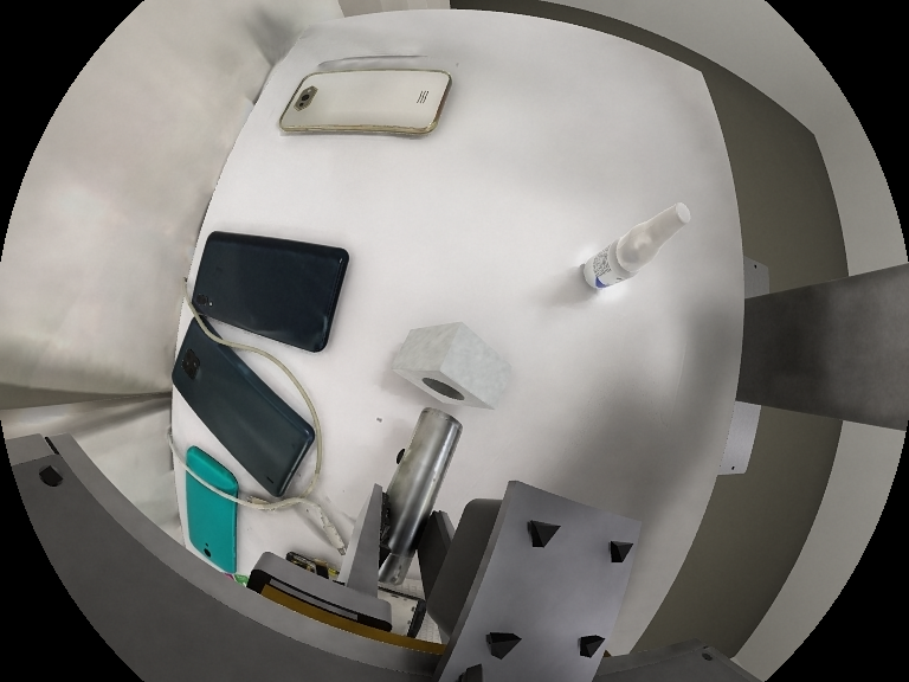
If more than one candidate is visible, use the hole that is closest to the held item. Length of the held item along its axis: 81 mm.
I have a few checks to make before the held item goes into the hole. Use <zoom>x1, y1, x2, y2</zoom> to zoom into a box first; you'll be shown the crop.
<zoom>370, 300, 660, 590</zoom>
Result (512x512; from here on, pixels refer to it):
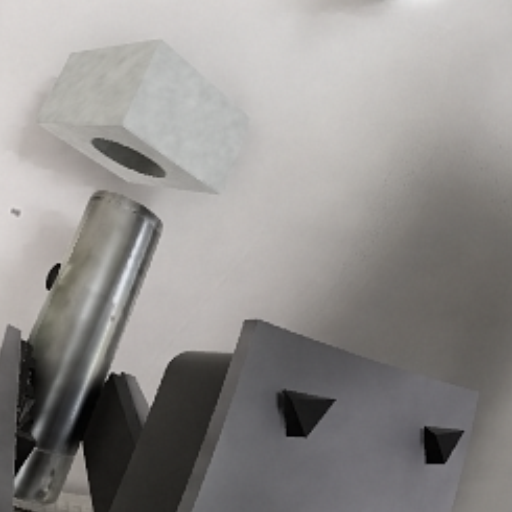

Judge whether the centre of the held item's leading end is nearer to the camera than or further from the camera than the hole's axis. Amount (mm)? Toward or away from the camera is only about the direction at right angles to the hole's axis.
Can't tell exactly from this view: probably between 11 mm nearer and 0 mm. I'd look again from closer, or from another side.

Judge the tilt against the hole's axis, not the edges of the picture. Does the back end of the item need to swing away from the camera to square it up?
Yes

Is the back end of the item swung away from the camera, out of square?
No

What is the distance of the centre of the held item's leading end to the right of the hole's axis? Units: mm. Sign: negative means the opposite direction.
6
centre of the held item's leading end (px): [128, 211]
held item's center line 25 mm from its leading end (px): [92, 293]
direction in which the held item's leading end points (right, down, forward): [0.36, -0.76, 0.54]
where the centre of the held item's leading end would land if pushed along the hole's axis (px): [148, 165]
